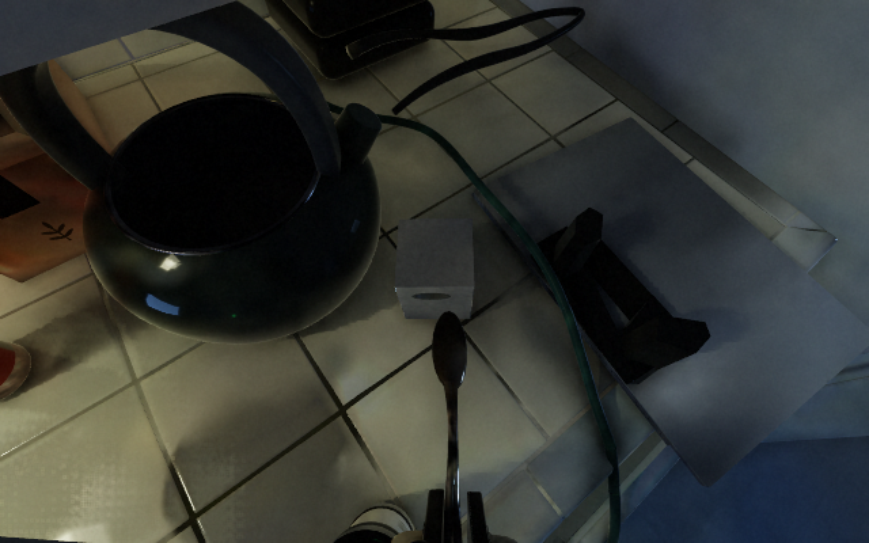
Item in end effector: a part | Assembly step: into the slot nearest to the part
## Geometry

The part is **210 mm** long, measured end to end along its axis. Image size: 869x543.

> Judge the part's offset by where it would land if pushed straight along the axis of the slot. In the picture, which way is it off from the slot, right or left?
right
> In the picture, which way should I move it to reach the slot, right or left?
left
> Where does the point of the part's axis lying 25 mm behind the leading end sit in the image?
(449, 341)
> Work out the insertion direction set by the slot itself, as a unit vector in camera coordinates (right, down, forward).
[0.01, -0.90, 0.44]
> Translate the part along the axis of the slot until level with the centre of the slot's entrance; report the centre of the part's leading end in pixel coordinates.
(448, 294)
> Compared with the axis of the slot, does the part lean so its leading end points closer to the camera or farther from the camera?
farther
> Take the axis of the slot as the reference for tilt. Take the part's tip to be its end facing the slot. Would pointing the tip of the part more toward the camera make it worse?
No
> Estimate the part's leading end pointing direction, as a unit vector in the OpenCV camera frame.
[0.00, -0.71, 0.70]
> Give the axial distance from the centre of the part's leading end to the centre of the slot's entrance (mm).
12.7
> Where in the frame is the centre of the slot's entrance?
(431, 296)
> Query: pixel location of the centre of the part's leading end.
(448, 311)
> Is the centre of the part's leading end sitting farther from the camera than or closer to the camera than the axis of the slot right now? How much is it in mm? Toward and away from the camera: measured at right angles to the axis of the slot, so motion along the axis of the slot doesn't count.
Can't tell exactly from this view: somewhere between 11.0 mm closer and 0.0 mm. I'd look again from closer, or from another side.
